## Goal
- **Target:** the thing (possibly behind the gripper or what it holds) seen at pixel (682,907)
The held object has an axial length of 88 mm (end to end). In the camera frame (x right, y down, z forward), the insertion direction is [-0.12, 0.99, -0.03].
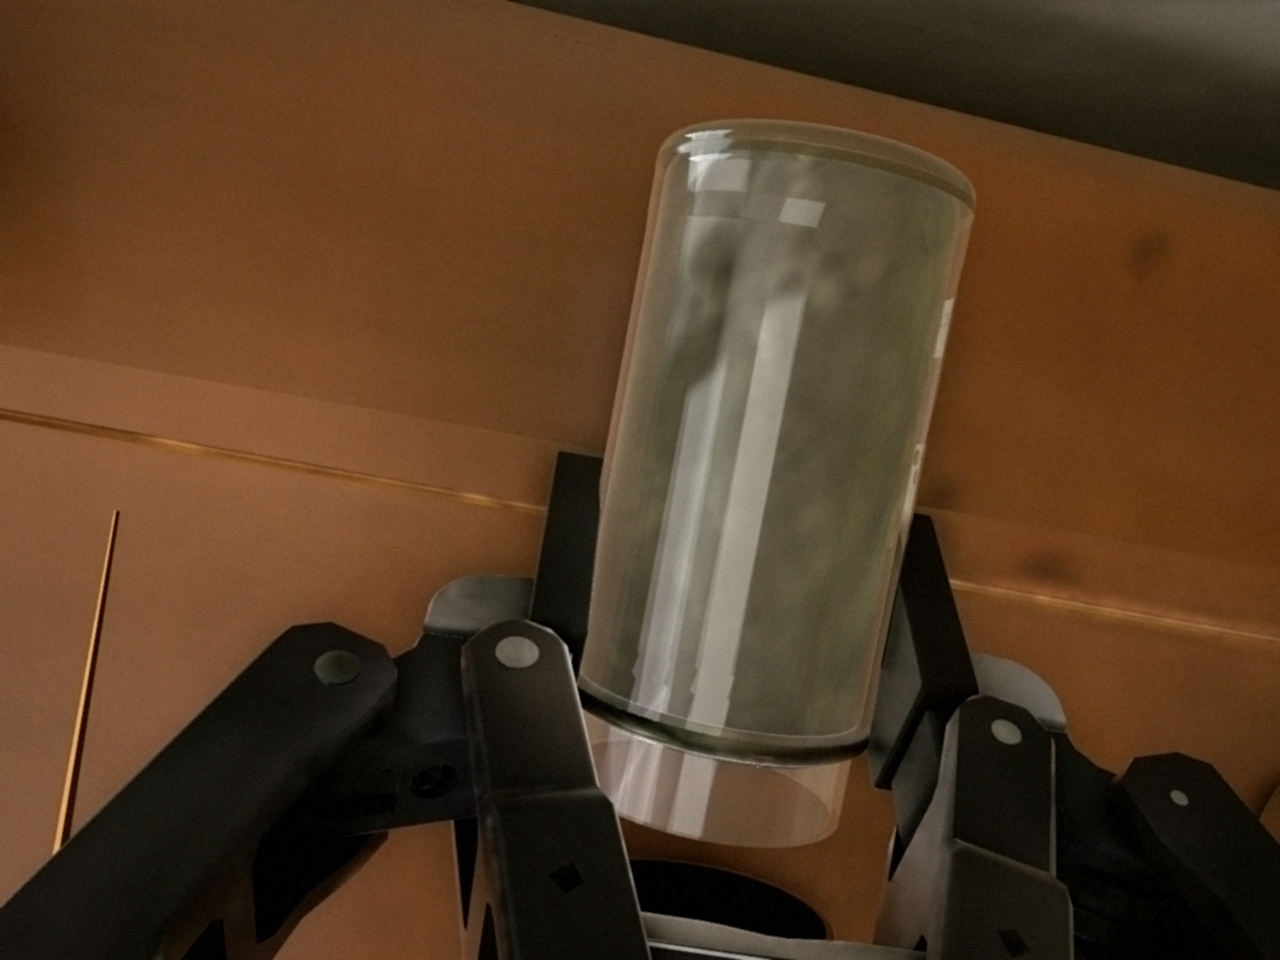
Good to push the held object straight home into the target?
No. Swing the held object's back end 4° left and 5° to the far side, pivoting on its leading end. Move the held object 6.7 mm to the far side. Then slide it straight in.

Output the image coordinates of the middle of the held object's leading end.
[698, 786]

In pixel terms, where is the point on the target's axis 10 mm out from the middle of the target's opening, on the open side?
[690, 839]

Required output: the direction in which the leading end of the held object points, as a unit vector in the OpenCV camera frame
[-0.18, 0.98, 0.06]

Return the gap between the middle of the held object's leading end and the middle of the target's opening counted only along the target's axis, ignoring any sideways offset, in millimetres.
19.5

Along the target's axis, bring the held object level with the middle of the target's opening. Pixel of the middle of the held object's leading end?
[682, 924]

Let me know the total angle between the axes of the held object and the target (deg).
7
